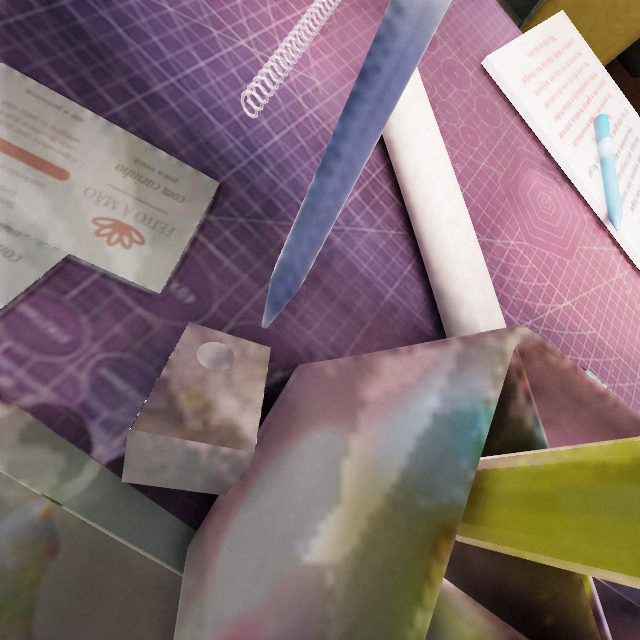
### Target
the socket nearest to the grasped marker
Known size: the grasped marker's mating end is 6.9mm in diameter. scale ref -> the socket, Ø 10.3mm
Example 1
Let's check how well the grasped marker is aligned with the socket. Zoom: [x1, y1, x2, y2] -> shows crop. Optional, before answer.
[140, 180, 350, 390]
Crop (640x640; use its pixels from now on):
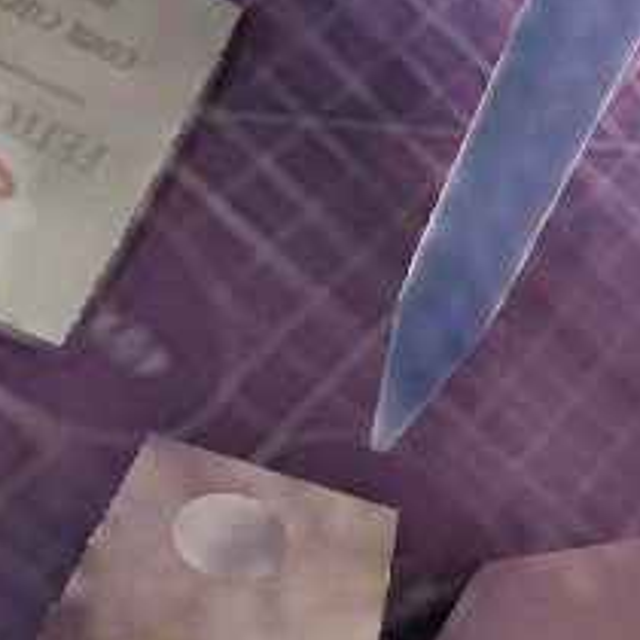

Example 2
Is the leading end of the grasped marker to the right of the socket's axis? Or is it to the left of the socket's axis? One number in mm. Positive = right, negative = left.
8

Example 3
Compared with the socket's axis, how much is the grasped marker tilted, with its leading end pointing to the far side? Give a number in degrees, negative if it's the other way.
1

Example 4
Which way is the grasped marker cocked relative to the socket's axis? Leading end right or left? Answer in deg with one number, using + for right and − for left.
0

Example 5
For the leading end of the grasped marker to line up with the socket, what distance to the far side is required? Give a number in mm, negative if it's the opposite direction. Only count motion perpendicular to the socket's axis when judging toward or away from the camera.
1
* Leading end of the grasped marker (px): (379, 445)
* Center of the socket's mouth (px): (232, 535)
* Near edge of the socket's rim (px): (211, 576)
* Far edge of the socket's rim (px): (251, 497)
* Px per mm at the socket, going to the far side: 8.4
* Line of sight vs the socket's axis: 41°
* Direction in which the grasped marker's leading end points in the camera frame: [-0.44, 0.70, 0.56]
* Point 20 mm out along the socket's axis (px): (292, 376)
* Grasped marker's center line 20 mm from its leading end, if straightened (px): (475, 248)
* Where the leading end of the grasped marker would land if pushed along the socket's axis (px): (318, 570)
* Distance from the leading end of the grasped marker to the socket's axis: 8 mm
